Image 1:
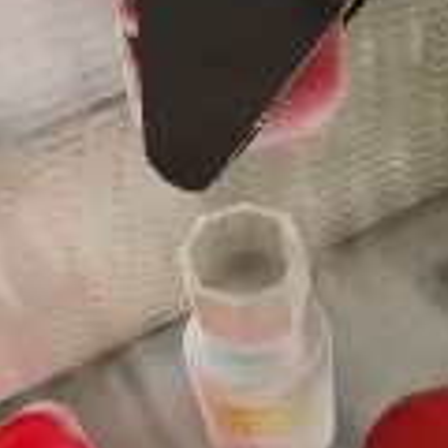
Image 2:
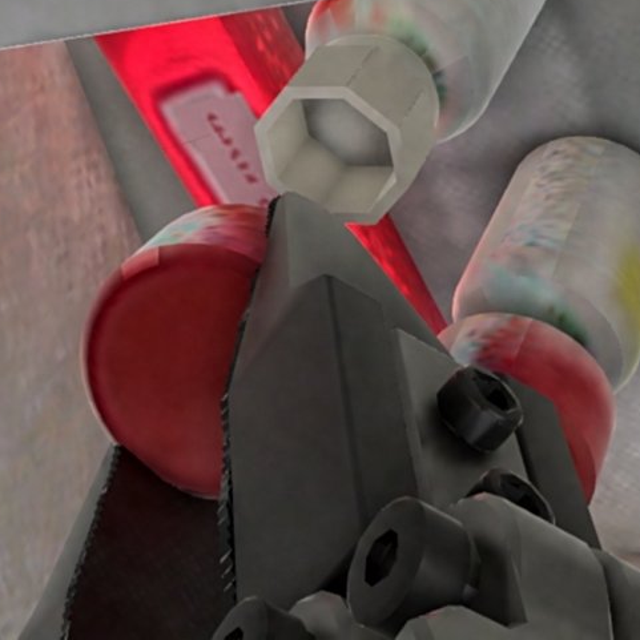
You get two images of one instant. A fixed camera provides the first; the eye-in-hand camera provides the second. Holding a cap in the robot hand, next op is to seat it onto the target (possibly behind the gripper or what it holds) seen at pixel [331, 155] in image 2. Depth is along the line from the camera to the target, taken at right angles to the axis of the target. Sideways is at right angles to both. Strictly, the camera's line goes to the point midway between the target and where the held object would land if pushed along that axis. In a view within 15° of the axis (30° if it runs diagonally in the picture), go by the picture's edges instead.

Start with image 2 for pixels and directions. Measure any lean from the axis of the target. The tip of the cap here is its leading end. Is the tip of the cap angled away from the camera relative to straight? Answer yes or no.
yes
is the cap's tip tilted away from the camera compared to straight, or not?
yes
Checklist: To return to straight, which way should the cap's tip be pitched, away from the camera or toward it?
The tip should be pitched 15.7° toward the camera.
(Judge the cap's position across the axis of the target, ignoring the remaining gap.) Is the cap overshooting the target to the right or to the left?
right
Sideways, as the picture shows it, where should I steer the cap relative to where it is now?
Further left
